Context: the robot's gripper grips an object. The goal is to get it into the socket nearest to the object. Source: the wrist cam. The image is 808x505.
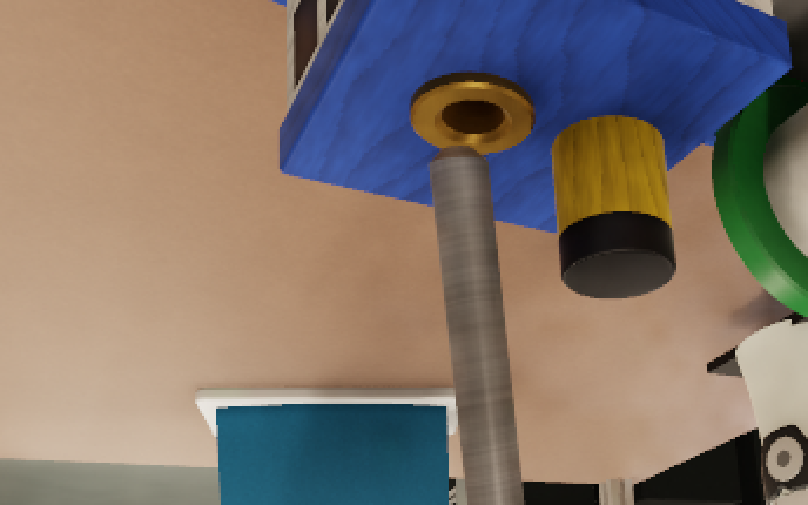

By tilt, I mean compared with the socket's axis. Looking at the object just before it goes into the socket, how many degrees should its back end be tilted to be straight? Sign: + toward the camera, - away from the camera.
+19.9°
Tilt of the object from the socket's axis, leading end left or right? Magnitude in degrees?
left, 3.1°
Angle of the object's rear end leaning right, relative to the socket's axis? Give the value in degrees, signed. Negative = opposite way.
3.1
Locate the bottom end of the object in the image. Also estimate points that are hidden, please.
[457, 149]
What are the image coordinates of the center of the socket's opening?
[473, 122]
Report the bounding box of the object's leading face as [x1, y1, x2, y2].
[429, 143, 484, 155]
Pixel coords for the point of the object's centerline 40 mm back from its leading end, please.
[489, 441]
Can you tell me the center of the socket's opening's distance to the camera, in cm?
14.7 cm
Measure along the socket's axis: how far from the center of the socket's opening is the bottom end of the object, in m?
0.005 m
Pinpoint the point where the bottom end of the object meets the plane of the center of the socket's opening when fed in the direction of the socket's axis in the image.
[455, 119]
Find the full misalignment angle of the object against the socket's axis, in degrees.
20.2°
